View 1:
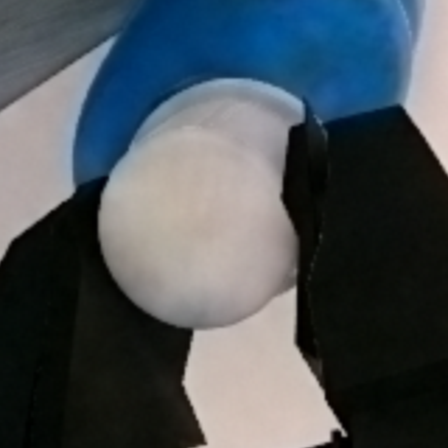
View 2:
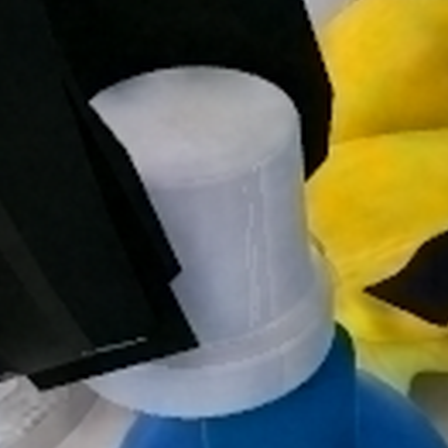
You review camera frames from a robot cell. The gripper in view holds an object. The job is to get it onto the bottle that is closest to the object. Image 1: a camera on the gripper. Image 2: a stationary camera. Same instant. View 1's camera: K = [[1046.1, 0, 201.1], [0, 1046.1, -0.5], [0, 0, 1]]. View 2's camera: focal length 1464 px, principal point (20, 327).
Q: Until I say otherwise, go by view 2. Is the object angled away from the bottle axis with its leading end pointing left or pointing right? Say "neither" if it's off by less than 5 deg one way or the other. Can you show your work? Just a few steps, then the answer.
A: Leading end at (198, 333)
20 mm back along its center line: (184, 152)
If it were straight, that would be at (177, 147)
The difference has a component of 6.9 px right
At about 11.4 px/mm, that's 6.9 / 11.4 = 0.6 mm
Its tail end leans asin(0.6 / 20) = 2° that way, so its leading end points left
So: neither
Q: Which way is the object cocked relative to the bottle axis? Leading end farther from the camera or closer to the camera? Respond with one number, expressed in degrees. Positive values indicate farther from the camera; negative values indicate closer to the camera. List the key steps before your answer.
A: If it were straight, the object would be seen about 56° from end-on
It's seen about 53° from end-on
Its tail end leans 56 - 53 = 3° closer to the camera, so its leading end points farther from the camera
So: 3
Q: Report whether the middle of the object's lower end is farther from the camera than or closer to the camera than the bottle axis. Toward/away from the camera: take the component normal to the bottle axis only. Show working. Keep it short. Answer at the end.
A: View 2: leading end at (198, 333), bottle at (273, 347)
View 1: leading end at (237, 185), bottle at (192, 149)
Let g be the gap along the axis, d the offset away from view 2's camera, and s the offset to the right in view 2
s ≈ -7.0 mm
In view 2 it looks 1.9 mm out along the axis: 0.82 g + 0.58 d + 0.02 s = 1.9
In view 1 it looks -1.1 mm out along the axis: 0.31 g + 0.94 d + 0.14 s = -1.1
Solving: g = 3.4 mm, d = -1.2 mm
So: Closer
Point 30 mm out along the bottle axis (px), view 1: (120, 215)
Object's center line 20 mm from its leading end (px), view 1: (201, 222)
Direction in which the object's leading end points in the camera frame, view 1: [0.21, -0.01, 0.98]
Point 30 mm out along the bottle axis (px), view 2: (249, 62)
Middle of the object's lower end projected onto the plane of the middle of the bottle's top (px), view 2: (202, 362)
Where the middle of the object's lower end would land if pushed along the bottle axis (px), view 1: (242, 178)
